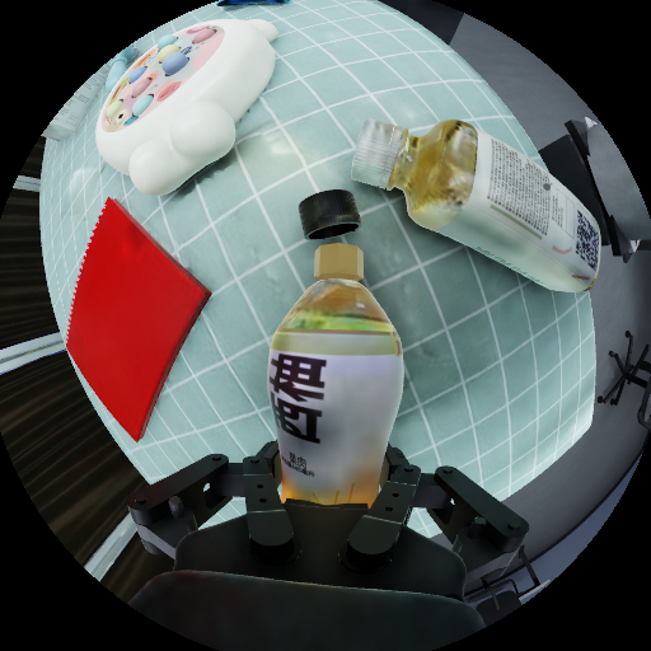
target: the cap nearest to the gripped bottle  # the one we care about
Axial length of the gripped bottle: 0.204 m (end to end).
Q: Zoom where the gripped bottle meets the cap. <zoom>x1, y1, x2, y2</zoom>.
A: <zoom>230, 160, 480, 410</zoom>
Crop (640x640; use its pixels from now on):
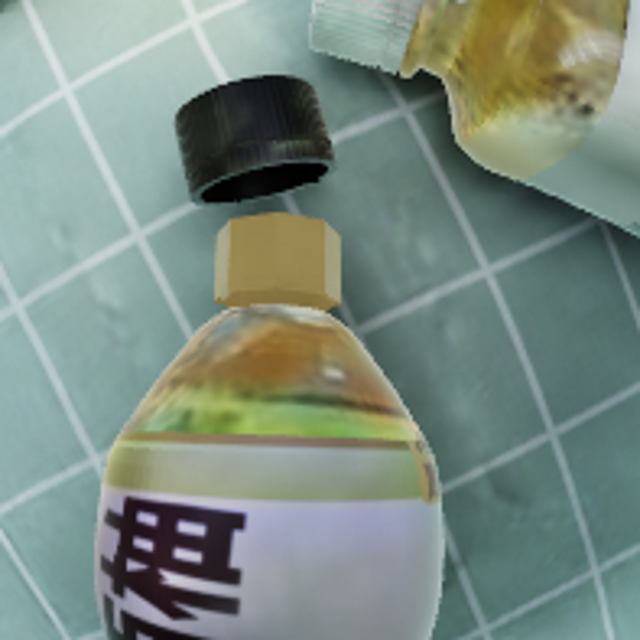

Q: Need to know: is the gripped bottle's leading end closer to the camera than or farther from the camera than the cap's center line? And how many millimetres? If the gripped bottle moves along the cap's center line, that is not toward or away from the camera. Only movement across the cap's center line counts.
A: Hard to tell from this view: probably between 2.0 mm closer and 11.0 mm farther. A closer look or another angle would help.

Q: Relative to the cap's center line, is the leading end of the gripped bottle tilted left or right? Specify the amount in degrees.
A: Right, 14 degrees

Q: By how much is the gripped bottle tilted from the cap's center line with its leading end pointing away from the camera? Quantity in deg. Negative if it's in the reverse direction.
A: 12

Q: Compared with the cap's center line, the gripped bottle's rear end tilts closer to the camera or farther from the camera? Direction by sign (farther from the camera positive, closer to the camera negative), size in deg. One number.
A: -12
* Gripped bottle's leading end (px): (278, 234)
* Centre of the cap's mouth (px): (264, 183)
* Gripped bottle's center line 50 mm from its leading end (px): (271, 481)
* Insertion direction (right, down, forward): [-0.23, -0.96, -0.16]
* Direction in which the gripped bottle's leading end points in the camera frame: [0.03, -1.00, 0.03]
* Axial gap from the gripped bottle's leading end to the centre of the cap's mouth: 10.7 mm
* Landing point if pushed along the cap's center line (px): (266, 185)
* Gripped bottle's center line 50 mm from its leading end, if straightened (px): (330, 467)
